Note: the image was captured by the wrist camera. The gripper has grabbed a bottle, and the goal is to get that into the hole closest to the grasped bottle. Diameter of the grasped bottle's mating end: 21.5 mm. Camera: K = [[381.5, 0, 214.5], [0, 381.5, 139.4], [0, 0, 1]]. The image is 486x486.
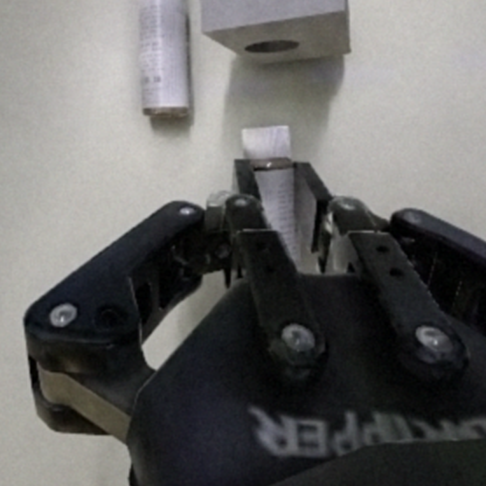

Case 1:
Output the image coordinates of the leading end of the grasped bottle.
x=265, y=127

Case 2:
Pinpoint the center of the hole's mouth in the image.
x=271, y=47

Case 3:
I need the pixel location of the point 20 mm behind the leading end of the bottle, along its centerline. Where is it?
x=268, y=171

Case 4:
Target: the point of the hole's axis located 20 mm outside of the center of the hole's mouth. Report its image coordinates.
x=274, y=93

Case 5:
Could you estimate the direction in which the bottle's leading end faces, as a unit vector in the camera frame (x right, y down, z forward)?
[-0.07, -1.00, 0.01]

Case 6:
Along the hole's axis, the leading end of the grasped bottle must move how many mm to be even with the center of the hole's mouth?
35 mm

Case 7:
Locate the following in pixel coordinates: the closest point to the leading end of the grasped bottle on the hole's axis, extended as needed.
x=275, y=127

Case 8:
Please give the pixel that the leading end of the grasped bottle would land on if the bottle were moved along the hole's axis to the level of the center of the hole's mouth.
x=261, y=51

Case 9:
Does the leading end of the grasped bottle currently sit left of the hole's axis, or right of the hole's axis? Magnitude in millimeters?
5 mm left

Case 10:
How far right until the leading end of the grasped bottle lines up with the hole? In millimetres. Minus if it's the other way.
5

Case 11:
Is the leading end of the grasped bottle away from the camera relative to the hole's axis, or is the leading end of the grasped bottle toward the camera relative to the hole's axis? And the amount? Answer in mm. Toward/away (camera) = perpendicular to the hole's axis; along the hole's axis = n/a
Can't tell exactly from this view: somewhere between 3 mm away and 18 mm away. A closer look or another angle would help.

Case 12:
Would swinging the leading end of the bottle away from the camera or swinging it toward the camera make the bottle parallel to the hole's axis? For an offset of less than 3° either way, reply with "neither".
neither

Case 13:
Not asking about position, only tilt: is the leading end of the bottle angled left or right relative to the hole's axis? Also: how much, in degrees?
1° left
